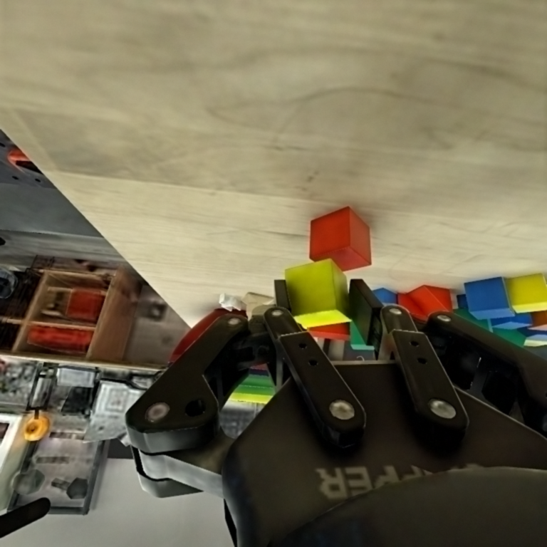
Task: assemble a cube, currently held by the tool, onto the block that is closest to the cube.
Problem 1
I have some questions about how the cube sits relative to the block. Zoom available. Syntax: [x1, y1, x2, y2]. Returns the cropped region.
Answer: [220, 180, 430, 390]
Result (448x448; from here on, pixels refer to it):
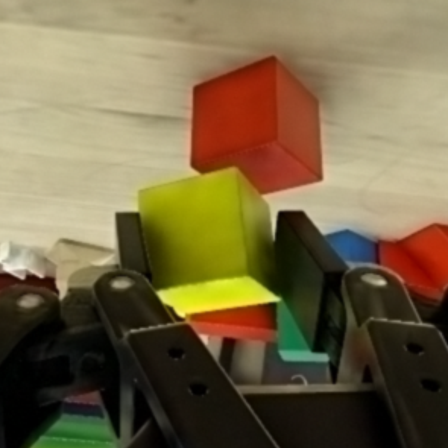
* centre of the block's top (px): [256, 174]
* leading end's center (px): [205, 196]
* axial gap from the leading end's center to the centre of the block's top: 12.1 mm
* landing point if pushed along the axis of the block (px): [206, 158]
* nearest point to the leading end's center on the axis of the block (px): [257, 211]

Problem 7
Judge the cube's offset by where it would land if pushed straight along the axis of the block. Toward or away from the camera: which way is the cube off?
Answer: Toward the camera

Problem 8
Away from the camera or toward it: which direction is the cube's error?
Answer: Toward the camera.

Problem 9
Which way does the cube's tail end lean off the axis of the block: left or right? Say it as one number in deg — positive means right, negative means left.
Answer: +6

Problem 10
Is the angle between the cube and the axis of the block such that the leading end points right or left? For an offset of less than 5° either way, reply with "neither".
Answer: left

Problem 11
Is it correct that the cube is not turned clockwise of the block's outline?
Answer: No

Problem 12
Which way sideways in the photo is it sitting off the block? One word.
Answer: left

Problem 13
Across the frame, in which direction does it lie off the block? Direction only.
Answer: left

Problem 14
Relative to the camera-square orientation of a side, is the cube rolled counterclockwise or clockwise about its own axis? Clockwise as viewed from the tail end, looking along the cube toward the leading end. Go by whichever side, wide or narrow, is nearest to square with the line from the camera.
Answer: counterclockwise

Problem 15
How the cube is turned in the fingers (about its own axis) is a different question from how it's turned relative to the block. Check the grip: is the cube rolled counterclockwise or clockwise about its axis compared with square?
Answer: counterclockwise
